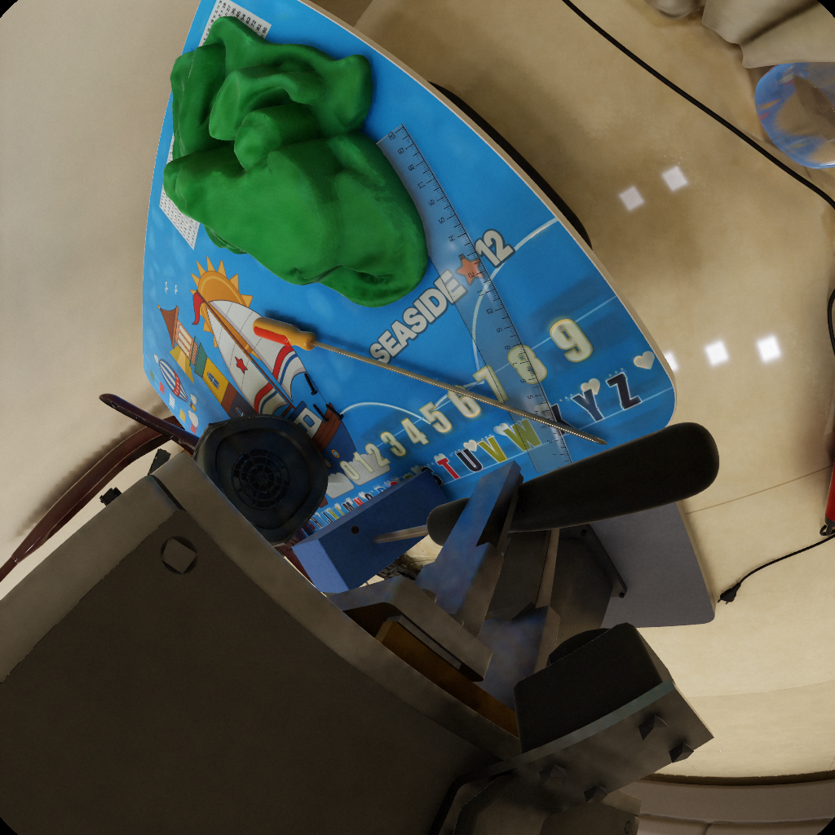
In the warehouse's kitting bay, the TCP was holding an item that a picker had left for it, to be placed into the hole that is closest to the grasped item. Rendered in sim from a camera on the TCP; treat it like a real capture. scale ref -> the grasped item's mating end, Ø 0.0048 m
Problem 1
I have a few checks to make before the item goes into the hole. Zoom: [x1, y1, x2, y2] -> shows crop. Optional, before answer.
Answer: [330, 510, 430, 610]
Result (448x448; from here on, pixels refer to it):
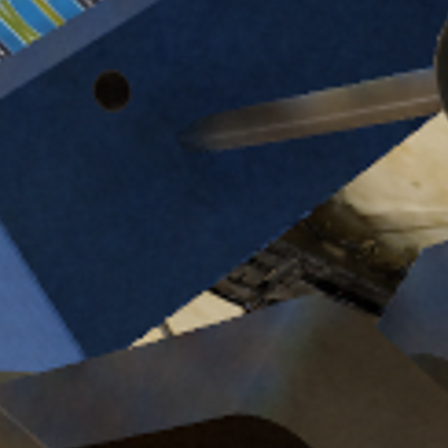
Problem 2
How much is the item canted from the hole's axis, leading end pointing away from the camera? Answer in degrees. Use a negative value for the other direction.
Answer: 2
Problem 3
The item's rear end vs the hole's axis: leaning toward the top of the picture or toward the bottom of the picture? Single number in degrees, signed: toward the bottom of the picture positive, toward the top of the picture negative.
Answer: 1
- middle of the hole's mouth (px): (112, 90)
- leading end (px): (179, 138)
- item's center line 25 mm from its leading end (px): (269, 122)
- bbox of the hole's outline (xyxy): [94, 72, 129, 109]
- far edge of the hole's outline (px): (129, 86)
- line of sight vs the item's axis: 26 degrees
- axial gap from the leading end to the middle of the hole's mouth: 16 mm
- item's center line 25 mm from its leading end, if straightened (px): (275, 116)
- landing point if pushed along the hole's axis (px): (125, 150)
